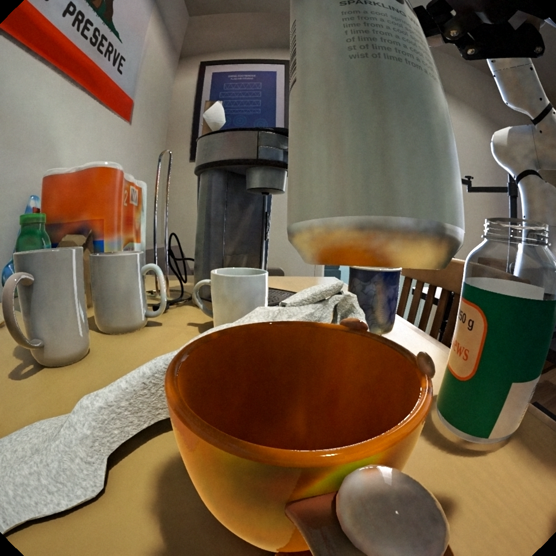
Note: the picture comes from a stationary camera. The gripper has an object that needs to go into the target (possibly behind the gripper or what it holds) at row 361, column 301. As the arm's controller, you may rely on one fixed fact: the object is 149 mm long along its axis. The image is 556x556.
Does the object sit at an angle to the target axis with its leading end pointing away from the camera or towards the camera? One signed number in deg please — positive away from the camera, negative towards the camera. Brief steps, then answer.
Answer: Leading end at (374, 267)
50 mm back along its center line: (370, 127)
If it were straight, that would be at (374, 120)
The difference has a component of 6.0 px away from the camera
At about 1.17 px/mm, that's 6.0 / 1.17 = 5.1 mm
Its upper end leans asin(5.1 / 50) = 6° that way, so its leading end points towards the camera
Answer: -6

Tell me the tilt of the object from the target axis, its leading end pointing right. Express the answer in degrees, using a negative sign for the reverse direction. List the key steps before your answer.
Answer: Leading end at (374, 267)
50 mm back along its center line: (370, 127)
If it were straight, that would be at (374, 120)
The difference has a component of 2.8 px left
At about 2.83 px/mm, that's 2.8 / 2.83 = 1.0 mm
Its upper end leans asin(1.0 / 50) = 1° that way, so its leading end points right
Answer: 1

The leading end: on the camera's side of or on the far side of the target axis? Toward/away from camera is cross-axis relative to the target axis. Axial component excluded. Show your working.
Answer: Leading end at (374, 267), target at (301, 361)
Gap along the axis ≈ 30.9 mm
Pushed straight in, it lands at (365, 354)
Its miss has a component of 12.0 px away from the camera
Scale that way ≈ 1.3 px/mm
Offset = 12.0 / 1.3 = 9.2 mm
Answer: Far side

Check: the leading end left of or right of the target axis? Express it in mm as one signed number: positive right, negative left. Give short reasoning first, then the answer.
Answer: Leading end at (374, 267), target at (301, 361)
Gap along the axis ≈ 30.9 mm
Pushed straight in, it lands at (365, 354)
Its miss has a component of 63.2 px right
Scale that way ≈ 2.94 px/mm
Offset = 63.2 / 2.94 = 21.5 mm
Answer: 21.5
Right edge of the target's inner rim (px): (419, 369)
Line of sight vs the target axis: 62°
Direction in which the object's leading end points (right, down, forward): [-0.03, 1.00, 0.06]
